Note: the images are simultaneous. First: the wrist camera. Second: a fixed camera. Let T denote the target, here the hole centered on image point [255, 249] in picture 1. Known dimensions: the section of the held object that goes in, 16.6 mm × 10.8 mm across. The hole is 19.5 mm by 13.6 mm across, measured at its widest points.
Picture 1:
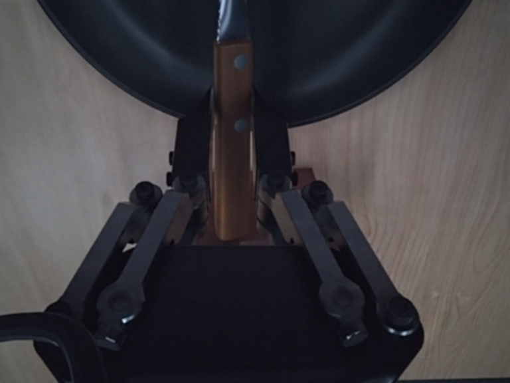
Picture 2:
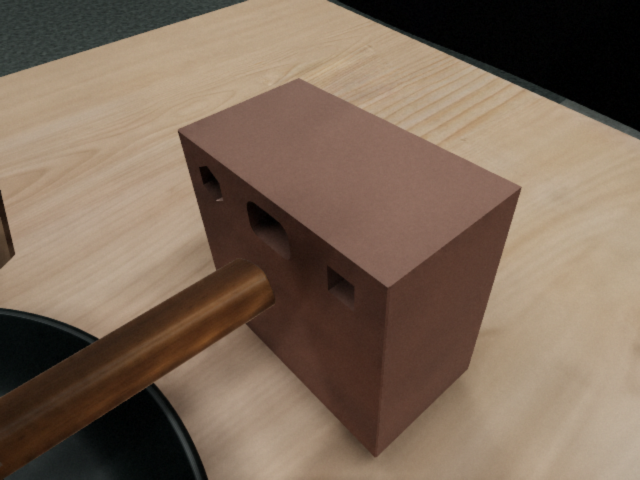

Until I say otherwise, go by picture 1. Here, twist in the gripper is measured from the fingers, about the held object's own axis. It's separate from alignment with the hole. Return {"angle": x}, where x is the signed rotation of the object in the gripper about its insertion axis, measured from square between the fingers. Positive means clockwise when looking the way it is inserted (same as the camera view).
{"angle": -22}
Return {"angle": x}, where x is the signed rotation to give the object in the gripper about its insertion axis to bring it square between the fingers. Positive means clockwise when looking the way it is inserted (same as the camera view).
{"angle": 22}
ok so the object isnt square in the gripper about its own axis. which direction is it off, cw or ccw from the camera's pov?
ccw
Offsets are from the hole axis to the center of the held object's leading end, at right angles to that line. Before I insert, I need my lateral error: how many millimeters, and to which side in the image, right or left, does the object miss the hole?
12 mm, left
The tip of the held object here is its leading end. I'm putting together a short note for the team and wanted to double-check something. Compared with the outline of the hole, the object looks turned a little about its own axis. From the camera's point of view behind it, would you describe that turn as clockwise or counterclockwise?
Counterclockwise
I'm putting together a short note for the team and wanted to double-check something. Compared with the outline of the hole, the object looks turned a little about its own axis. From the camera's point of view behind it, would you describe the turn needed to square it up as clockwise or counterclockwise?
Clockwise
